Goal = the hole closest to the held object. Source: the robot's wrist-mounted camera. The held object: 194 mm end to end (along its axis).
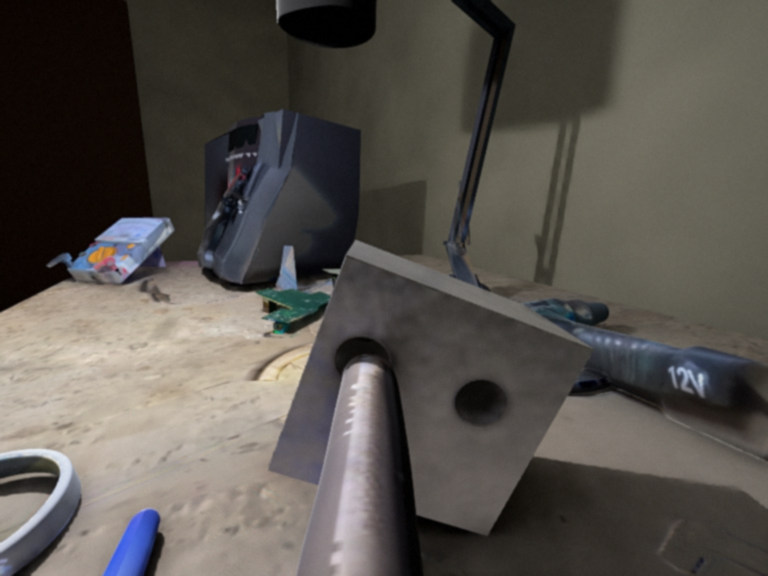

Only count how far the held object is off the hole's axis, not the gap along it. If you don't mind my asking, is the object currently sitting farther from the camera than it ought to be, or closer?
farther

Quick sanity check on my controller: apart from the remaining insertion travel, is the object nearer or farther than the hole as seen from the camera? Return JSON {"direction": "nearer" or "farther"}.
{"direction": "farther"}

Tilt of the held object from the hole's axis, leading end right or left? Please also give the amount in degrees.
0 deg

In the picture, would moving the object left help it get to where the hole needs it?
Yes

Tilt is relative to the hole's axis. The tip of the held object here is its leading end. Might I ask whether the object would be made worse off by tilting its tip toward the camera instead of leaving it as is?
No
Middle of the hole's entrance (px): (361, 362)
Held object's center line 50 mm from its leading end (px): (368, 480)
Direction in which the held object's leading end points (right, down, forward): [-0.04, -0.13, 0.99]
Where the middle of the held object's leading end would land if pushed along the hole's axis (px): (369, 375)
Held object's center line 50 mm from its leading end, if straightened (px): (364, 502)
